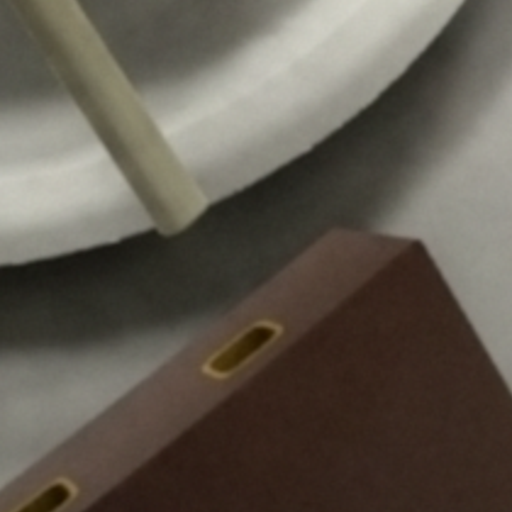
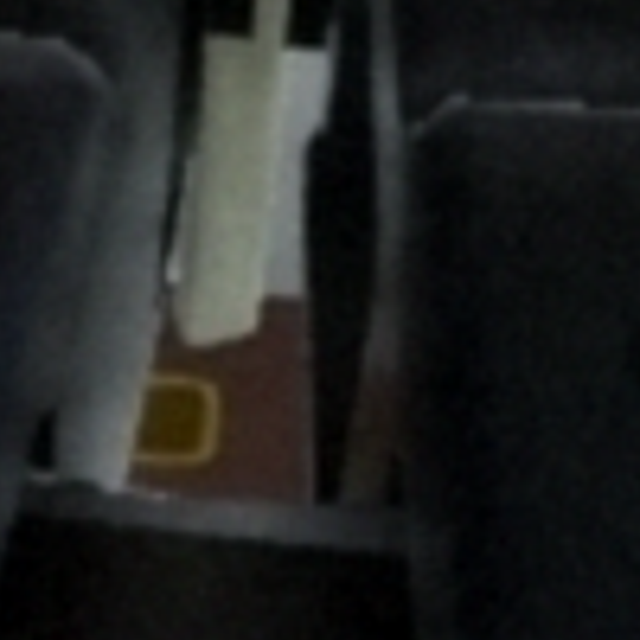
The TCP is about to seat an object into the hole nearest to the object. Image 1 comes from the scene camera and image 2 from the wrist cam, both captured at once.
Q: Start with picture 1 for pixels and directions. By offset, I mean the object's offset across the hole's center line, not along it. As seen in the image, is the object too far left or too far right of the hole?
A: Too far right
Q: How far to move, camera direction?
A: 4 mm toward the camera.
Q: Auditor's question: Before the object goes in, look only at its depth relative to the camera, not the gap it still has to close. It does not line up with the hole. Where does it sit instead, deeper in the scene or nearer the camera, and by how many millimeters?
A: Deeper in the scene, 4 mm
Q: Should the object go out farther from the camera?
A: No
